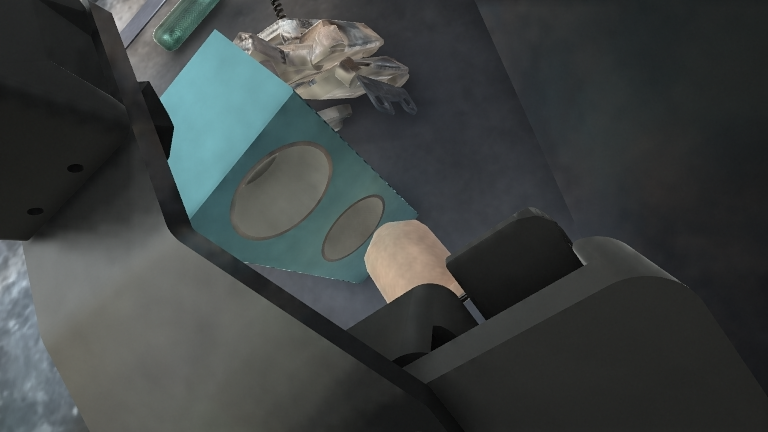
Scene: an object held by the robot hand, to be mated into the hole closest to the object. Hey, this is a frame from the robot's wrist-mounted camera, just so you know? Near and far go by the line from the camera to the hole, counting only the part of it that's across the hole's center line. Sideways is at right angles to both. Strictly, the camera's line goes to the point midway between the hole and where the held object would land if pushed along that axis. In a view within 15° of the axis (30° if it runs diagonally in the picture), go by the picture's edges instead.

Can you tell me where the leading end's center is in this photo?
x=383, y=229
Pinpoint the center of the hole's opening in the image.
x=354, y=229
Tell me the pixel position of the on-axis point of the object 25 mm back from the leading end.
x=418, y=277
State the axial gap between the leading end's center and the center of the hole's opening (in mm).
9.6 mm
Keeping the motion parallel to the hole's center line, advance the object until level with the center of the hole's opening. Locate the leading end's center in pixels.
x=367, y=215
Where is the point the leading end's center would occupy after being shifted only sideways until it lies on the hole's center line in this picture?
x=370, y=243
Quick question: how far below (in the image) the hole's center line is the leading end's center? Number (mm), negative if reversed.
-7.8
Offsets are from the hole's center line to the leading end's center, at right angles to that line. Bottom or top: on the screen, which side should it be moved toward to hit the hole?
bottom
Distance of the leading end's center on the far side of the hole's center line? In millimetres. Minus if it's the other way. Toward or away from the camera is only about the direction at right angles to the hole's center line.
+0.5
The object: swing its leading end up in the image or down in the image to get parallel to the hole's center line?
Down
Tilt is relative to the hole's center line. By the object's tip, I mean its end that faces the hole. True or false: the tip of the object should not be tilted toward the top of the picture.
True
